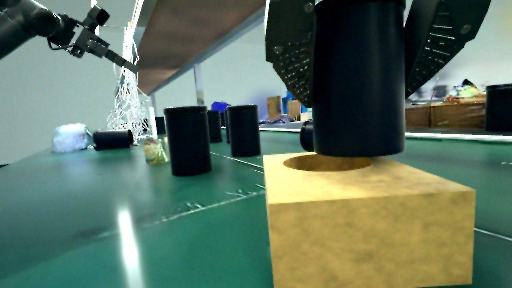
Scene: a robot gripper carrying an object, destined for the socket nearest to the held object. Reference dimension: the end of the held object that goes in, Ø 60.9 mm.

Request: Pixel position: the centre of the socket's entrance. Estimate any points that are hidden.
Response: (325, 161)

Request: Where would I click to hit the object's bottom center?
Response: (356, 149)

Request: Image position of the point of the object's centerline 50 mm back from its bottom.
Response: (354, 80)

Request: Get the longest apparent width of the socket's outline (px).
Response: 90 px

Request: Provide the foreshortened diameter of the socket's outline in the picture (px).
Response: 18 px

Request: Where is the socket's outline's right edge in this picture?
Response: (373, 161)

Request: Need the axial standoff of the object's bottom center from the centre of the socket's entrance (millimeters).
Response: 6.9 mm

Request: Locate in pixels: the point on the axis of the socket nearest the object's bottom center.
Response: (325, 152)

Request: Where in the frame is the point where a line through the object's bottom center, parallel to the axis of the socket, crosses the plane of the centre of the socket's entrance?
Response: (357, 159)
